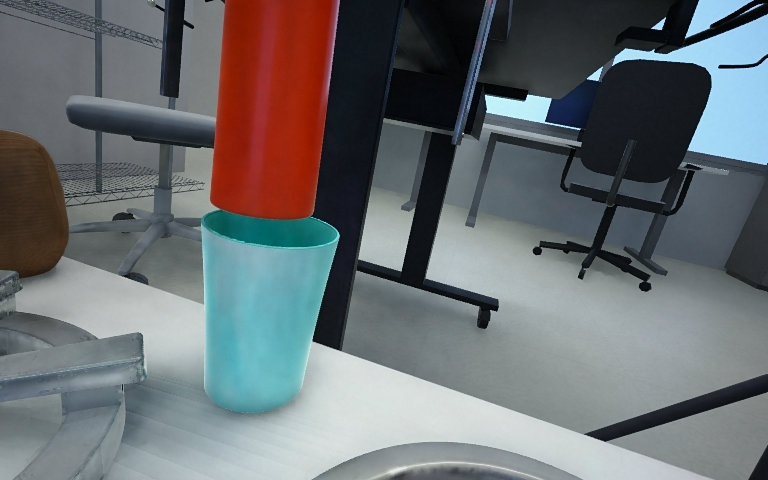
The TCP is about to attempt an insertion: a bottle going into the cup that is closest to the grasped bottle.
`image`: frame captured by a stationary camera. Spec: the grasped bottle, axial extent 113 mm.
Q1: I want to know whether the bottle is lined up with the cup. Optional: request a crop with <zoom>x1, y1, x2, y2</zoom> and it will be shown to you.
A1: <zoom>100, 0, 440, 340</zoom>
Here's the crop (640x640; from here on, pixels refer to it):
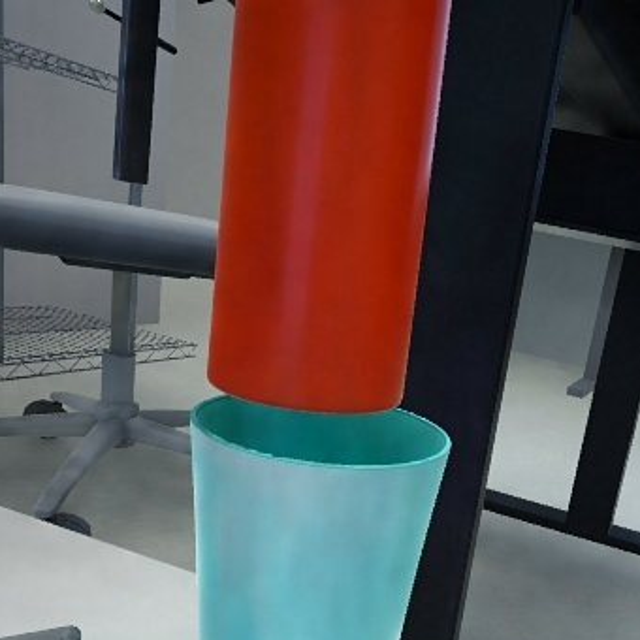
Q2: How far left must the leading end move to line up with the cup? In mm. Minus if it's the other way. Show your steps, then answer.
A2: Leading end at (307, 391), cup at (327, 424)
Gap along the axis ≈ 5.8 mm
Pushed straight in, it lands at (304, 420)
Its miss has a component of 23.3 px left
Scale that way ≈ 5.4 px/mm
Offset = 23.3 / 5.4 = 4.3 mm
Answer: -4.3
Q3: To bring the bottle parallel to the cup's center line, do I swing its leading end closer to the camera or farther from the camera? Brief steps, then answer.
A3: If it were straight, the bottle would be seen about 76° from end-on
It's seen about 78° from end-on
Its back end leans 78 - 76 = 2° farther from the camera, so its leading end points closer to the camera
Answer: farther
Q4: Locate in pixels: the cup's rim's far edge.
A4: (329, 395)
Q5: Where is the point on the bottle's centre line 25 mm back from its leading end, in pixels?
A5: (322, 258)
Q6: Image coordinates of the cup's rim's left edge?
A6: (197, 408)
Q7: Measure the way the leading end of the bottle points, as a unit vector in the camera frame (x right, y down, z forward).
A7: [-0.18, 0.95, 0.24]
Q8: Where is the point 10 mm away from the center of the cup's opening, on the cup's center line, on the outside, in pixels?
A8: (333, 373)
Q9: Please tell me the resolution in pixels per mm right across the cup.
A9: 5.4
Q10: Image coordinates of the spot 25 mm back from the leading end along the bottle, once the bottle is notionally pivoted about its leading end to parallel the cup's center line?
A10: (322, 258)
